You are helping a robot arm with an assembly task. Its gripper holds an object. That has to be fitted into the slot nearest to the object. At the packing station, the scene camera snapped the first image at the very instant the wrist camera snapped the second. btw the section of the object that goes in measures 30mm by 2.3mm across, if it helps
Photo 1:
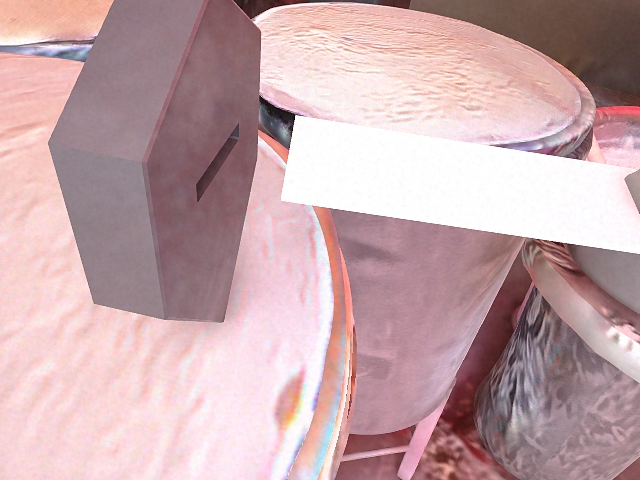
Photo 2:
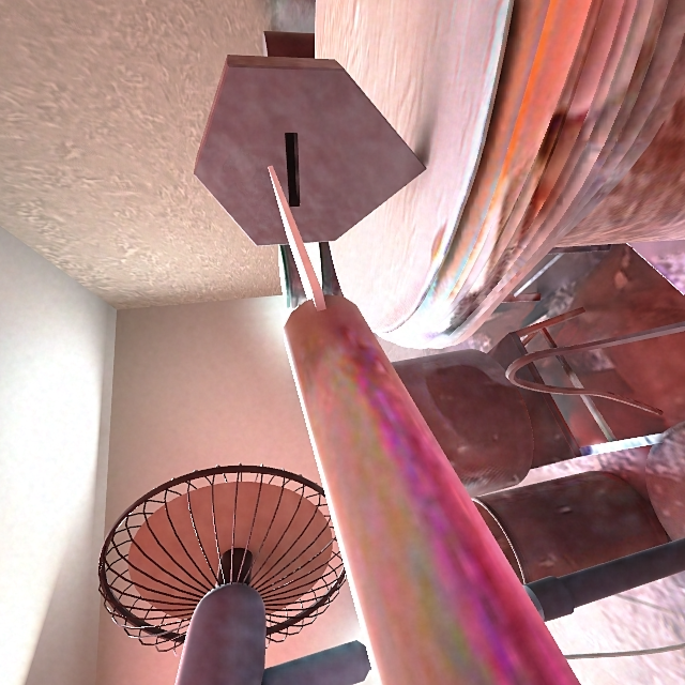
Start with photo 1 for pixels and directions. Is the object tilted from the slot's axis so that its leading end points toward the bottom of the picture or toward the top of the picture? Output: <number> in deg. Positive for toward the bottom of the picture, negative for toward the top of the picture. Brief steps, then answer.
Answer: Leading end at [288, 154]
50 mm back along its center line: [481, 187]
If it were straight, that would be at [488, 194]
The difference has a component of 6.8 px toward the top of the picture
At about 4.06 px/mm, that's 6.8 / 4.06 = 1.7 mm
Its rear end leans asin(1.7 / 50) = 2° that way, so its leading end points toward the bottom of the picture
Answer: 2
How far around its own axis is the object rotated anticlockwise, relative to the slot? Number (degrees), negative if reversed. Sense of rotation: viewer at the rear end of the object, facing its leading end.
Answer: 10
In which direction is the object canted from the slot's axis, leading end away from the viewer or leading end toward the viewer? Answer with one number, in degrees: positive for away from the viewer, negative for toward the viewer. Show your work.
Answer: If it were straight, the object would be seen about 80° from end-on
It's seen about 89° from end-on
Its rear end leans 89 - 80 = 9° away from the viewer, so its leading end points toward the viewer
Answer: -9
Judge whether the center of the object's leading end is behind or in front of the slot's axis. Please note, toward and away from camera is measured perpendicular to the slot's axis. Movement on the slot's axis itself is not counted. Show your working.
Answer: Photo 1: leading end at [288, 154], slot at [219, 159]
Photo 2: leading end at [280, 202], slot at [293, 172]
Let g be the gap along the axis, d the offset away from photo 1's camera, and s the offset downward in photo 1
s ≈ -4.7 mm
In photo 1 it looks 16.3 mm out along the axis: 0.96 g + 0.29 d + 0.01 s = 16.3
In photo 2 it looks -9.4 mm across the axis (right is positive): 0.74 d + 0.67 s = -9.4
Solving: g = 19.6 mm, d = -8.4 mm
Answer: In front
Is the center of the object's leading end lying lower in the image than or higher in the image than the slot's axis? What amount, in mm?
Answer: 4.7 mm higher
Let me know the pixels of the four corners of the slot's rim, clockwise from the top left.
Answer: [239, 122], [239, 139], [197, 203], [196, 184]
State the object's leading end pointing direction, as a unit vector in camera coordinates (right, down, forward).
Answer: [-0.99, -0.15, -0.07]
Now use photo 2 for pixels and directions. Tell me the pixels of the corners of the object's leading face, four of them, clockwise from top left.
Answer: [267, 166], [272, 165], [290, 233], [286, 234]
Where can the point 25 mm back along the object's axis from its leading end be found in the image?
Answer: [288, 224]
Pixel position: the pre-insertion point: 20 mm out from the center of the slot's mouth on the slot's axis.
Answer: [298, 192]
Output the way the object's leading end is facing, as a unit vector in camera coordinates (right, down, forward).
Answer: [-0.28, -0.65, 0.71]
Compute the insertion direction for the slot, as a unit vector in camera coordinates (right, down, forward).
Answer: [-0.22, -0.75, 0.62]
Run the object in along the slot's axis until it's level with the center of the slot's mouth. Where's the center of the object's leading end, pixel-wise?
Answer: [275, 183]
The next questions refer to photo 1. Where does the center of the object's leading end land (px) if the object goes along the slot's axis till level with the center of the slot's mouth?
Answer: [212, 139]
